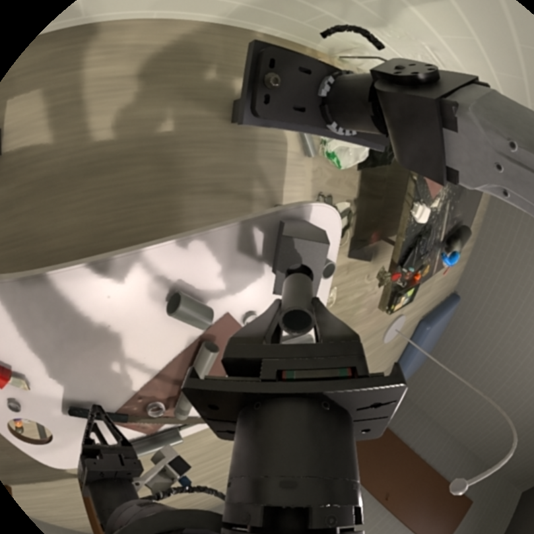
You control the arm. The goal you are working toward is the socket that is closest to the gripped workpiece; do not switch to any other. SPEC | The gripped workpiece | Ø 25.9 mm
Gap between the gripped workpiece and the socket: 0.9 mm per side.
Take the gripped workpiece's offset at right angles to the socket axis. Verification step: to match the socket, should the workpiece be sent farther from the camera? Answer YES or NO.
YES
